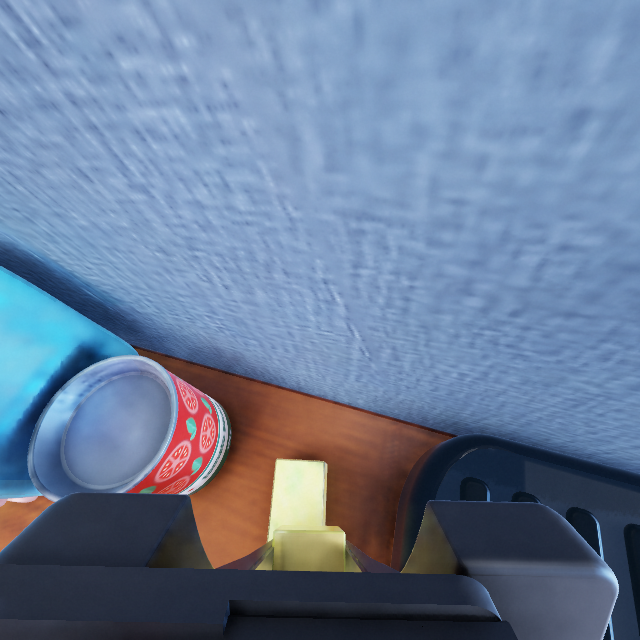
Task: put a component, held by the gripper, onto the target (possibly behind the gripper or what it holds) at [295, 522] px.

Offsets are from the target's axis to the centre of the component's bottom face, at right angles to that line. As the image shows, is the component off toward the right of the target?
Yes
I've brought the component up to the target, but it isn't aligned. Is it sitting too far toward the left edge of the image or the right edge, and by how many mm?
The right edge, 9 mm
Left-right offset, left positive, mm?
-9 mm
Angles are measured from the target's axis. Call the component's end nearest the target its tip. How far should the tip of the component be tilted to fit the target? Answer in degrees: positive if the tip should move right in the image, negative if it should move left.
+5°
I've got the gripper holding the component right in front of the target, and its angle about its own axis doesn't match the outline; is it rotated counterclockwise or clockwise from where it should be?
It's rotated 3° counterclockwise from where it should be.
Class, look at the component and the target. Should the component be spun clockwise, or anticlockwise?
clockwise
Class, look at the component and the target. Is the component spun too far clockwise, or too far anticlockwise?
anticlockwise
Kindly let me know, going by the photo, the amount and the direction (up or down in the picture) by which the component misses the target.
Down, 15 mm
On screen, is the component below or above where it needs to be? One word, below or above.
below
